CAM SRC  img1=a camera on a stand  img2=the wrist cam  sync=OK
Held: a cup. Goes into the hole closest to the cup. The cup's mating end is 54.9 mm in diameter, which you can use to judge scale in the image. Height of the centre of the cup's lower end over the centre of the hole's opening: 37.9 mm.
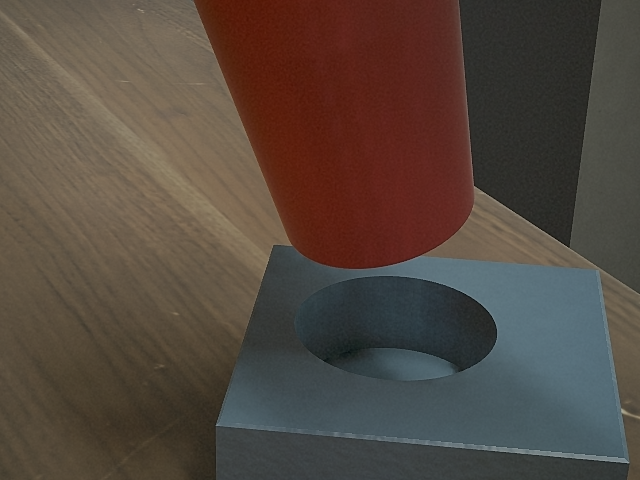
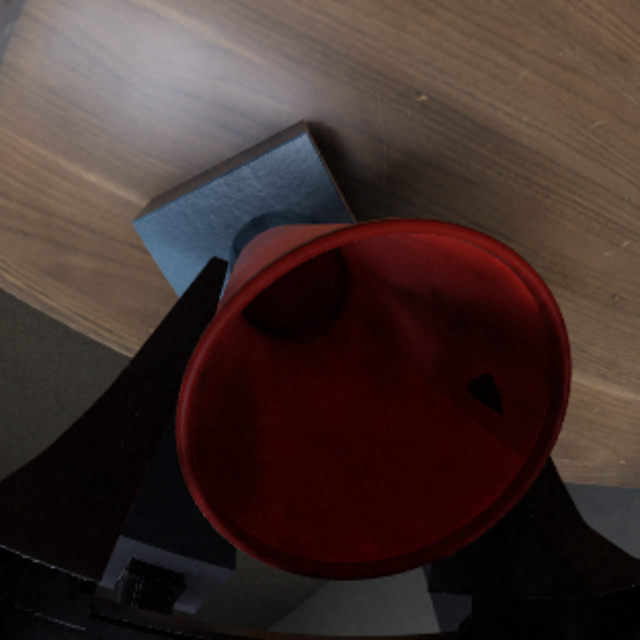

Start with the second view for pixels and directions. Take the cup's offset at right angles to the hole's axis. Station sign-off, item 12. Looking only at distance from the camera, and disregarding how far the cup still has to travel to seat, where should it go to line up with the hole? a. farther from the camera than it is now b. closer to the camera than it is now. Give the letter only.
a

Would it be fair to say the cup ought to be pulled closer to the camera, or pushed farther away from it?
pushed
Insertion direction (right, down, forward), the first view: [-0.03, 0.89, 0.46]

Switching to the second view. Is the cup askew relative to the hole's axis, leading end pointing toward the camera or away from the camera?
Away

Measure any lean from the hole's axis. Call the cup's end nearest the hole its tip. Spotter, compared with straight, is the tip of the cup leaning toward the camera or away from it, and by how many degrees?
Away from the camera, 15°
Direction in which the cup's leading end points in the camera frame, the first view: [0.21, 0.79, 0.57]
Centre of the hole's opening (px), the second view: [284, 262]
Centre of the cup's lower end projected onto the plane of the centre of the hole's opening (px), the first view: [372, 332]
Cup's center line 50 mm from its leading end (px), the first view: [340, 45]
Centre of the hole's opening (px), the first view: [395, 324]

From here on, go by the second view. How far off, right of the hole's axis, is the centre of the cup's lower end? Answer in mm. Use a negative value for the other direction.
2.9
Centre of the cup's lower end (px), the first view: [379, 210]
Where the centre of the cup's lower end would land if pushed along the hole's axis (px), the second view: [289, 249]

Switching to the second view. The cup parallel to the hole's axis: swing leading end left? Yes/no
No
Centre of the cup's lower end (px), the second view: [290, 282]
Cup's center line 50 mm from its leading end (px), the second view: [310, 310]
